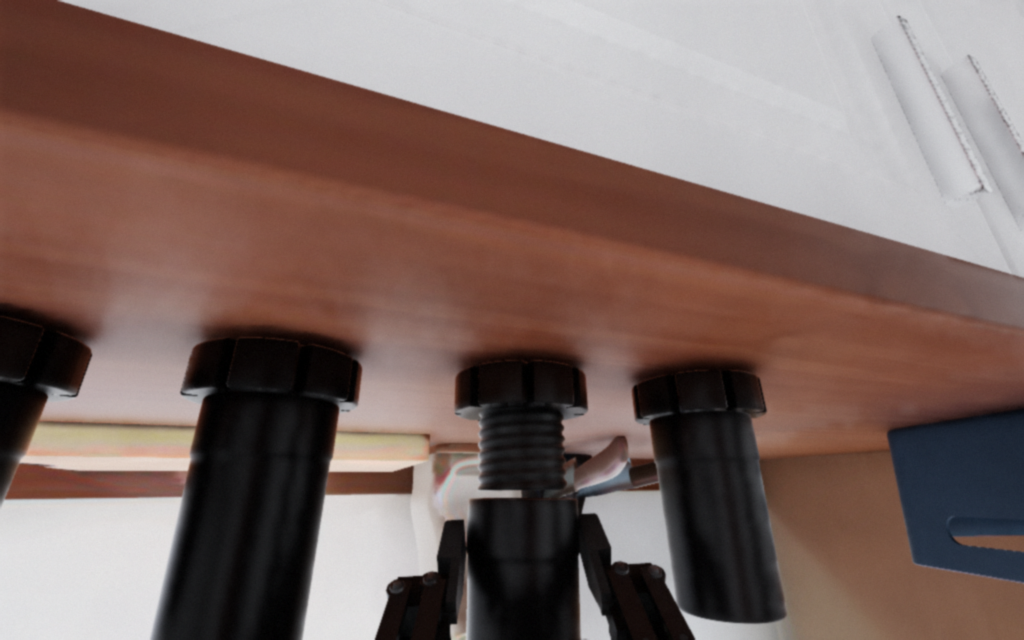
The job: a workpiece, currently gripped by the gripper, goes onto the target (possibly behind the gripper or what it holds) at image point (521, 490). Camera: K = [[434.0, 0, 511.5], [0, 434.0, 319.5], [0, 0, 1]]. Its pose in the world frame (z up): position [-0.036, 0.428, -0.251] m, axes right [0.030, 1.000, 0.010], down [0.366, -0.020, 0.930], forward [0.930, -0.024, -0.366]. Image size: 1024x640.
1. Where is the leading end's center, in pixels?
(522, 498)
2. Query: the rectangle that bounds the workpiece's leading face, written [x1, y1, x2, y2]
[468, 497, 577, 499]
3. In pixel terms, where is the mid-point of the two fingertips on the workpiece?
(522, 538)
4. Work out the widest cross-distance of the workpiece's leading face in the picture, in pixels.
109 px
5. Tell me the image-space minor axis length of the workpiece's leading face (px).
2 px
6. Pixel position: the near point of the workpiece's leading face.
(522, 499)
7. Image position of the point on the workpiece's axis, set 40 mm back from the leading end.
(523, 617)
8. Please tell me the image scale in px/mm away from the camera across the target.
0.0
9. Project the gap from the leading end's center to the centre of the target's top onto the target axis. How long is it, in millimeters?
3.0 mm
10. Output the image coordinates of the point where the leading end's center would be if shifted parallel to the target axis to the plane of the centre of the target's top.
(522, 490)
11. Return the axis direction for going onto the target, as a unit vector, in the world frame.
[0.00, 0.00, -1.00]
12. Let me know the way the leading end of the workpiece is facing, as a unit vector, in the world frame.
[0.00, 0.01, -1.00]
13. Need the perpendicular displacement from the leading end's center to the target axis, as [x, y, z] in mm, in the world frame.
[-2.1, -0.5, 0.0]
